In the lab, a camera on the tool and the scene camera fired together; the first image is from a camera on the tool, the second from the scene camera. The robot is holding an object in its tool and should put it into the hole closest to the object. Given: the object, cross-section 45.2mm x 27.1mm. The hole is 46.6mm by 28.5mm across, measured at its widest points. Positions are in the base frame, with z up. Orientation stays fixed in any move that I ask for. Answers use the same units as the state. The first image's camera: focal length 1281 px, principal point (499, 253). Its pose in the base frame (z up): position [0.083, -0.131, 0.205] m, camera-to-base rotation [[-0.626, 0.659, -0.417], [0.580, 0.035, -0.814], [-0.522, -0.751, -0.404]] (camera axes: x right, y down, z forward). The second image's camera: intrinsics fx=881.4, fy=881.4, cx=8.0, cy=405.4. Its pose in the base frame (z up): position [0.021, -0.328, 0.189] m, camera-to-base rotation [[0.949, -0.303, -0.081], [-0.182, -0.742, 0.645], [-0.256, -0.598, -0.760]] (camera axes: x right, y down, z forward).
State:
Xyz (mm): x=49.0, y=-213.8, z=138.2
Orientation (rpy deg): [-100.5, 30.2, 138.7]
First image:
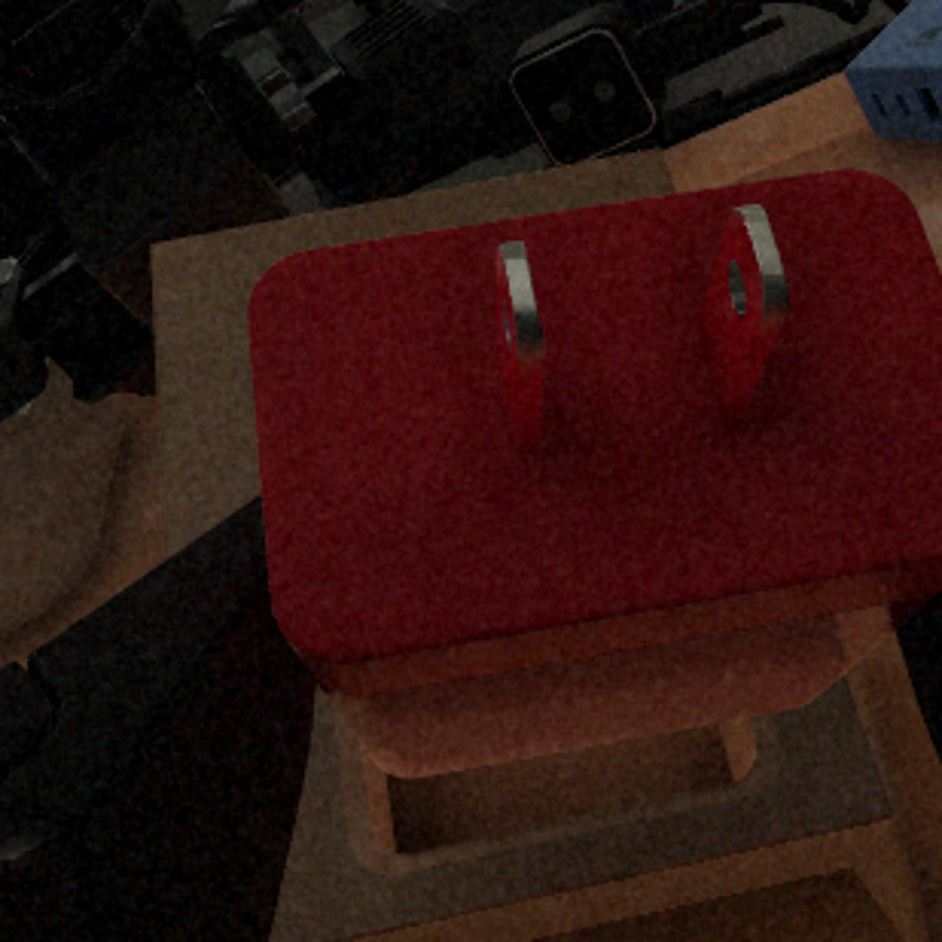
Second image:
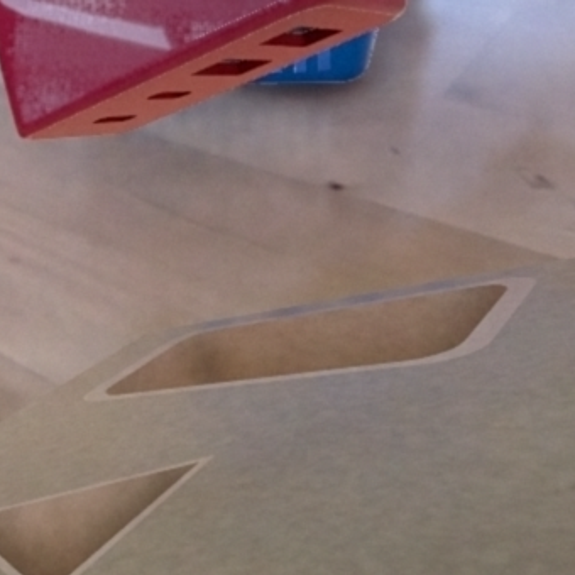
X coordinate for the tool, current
49.0 mm
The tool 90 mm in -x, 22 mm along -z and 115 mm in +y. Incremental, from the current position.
x=-90.0, y=115.0, z=-22.0
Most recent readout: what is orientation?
[-100.5, 30.2, 138.7]
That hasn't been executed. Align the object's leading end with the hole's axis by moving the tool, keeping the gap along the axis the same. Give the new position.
x=51.0, y=-216.9, z=140.6
